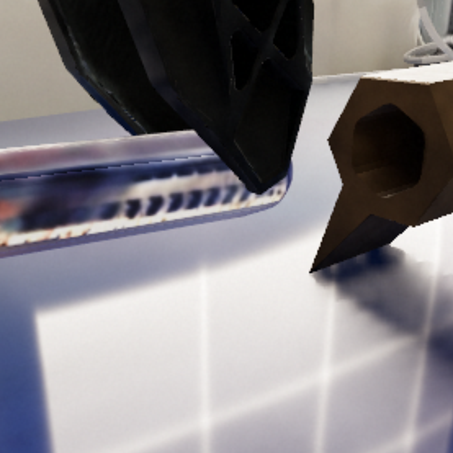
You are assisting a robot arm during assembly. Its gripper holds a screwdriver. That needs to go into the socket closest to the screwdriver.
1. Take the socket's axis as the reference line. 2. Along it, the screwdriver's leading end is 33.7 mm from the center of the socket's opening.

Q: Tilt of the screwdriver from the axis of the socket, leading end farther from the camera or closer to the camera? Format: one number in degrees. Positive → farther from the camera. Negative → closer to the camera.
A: 1
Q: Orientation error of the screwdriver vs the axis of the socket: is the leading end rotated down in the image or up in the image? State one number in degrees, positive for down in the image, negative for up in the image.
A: 4
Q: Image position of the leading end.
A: [274, 167]
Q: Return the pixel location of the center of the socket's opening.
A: [385, 152]
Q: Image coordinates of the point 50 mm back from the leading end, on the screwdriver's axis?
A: [39, 200]
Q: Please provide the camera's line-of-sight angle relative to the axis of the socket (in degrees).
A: 40 degrees
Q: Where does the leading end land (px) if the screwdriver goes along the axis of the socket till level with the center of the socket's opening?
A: [384, 140]
